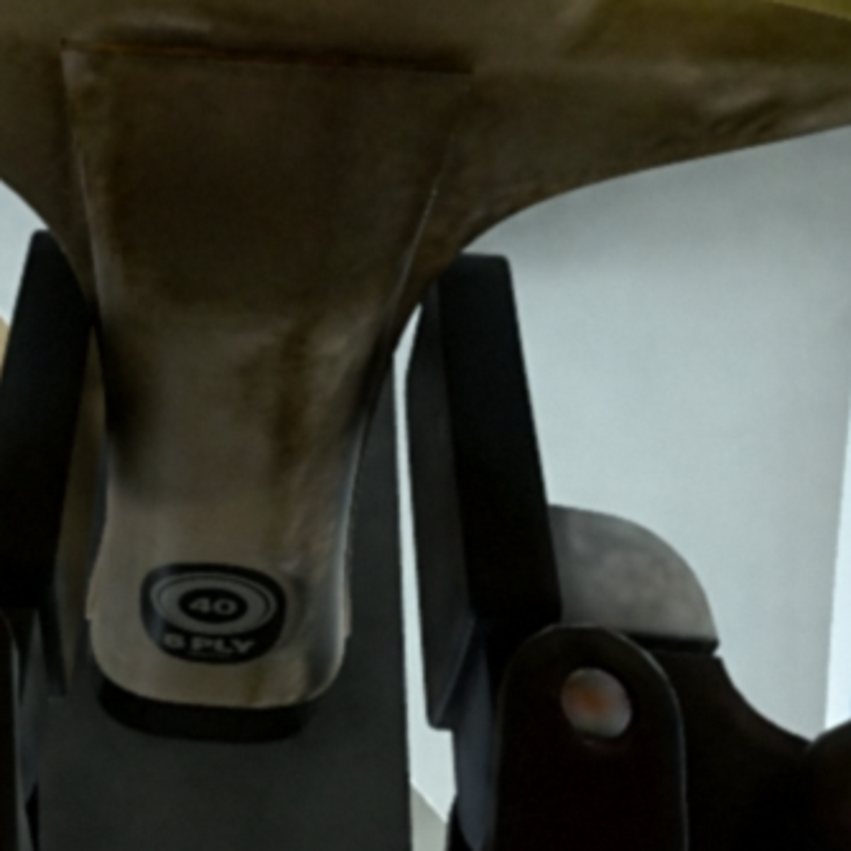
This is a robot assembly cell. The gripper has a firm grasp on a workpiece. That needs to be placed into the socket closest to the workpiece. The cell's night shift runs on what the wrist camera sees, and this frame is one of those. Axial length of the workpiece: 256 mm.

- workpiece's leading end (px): (217, 611)

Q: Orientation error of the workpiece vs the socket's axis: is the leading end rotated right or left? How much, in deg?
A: right, 1 deg

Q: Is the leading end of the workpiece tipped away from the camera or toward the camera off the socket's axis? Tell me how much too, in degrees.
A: away, 2 deg
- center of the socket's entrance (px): (208, 646)
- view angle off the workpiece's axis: 22 deg
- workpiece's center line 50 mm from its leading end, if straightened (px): (251, 399)
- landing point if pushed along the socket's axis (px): (208, 672)
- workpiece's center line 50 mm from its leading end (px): (244, 411)

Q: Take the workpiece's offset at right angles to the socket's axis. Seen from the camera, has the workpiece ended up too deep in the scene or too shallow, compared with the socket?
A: Too shallow
